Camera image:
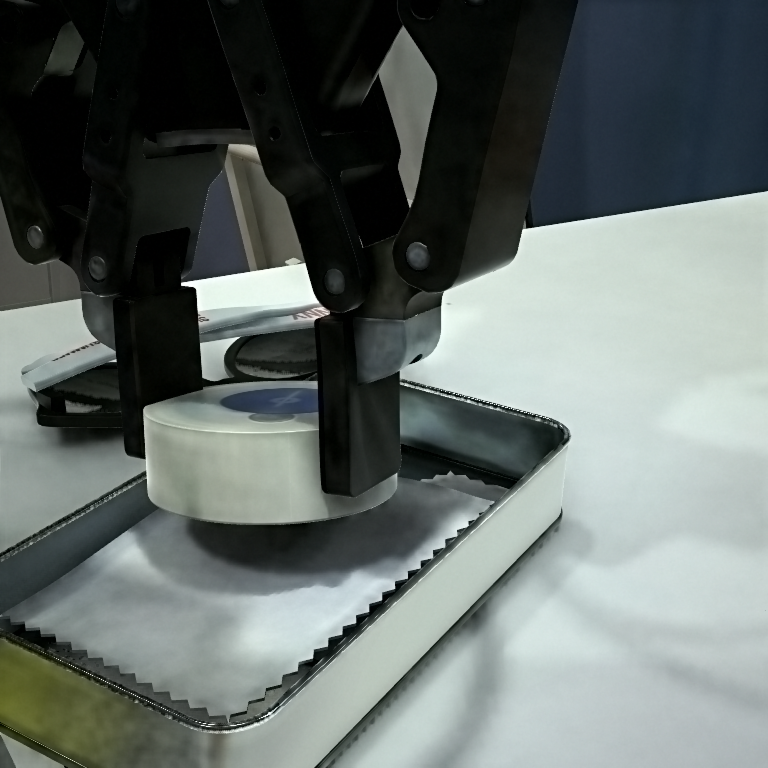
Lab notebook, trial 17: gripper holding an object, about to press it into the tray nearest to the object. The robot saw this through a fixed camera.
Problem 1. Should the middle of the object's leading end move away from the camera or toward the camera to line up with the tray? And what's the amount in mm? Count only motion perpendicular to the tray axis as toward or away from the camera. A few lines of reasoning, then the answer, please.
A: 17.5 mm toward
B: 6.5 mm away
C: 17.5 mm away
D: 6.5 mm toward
Lower end at (273, 488), tray at (301, 499)
Gap along the axis ≈ 6.4 mm
Pushed straight in, it lands at (273, 513)
Its miss has a component of 13.9 px toward the camera
Scale that way ≈ 2.14 px/mm
Offset = 13.9 / 2.14 = 6.5 mm
So: B
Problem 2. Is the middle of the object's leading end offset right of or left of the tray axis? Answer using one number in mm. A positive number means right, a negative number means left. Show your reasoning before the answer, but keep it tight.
Lower end at (273, 488), tray at (301, 499)
Gap along the axis ≈ 6.4 mm
Pushed straight in, it lands at (273, 513)
Its miss has a component of 27.3 px left
Scale that way ≈ 4.33 px/mm
Offset = 27.3 / 4.33 = 6.3 mm
So: -6.3
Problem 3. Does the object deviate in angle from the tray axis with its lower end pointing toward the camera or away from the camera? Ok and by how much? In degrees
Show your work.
If it were straight, the object would be seen about 61° from end-on
It's seen about 74° from end-on
Its upper end leans 74 - 61 = 13° away from the camera, so its lower end points toward the camera
So: 13 degrees toward
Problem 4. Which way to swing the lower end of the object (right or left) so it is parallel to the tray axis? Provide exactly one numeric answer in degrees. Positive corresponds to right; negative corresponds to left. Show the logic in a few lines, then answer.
Lower end at (273, 488)
20 mm back along its center line: (270, 402)
If it were straight, that would be at (273, 408)
The difference has a component of 2.3 px left
At about 4.52 px/mm, that's 2.3 / 4.52 = 0.5 mm
Its upper end leans asin(0.5 / 20) = 1° that way, so its lower end points right
So: -1
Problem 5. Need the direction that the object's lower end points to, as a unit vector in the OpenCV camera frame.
[0.01, 0.98, 0.19]
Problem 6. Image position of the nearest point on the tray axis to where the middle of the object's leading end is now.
(301, 475)
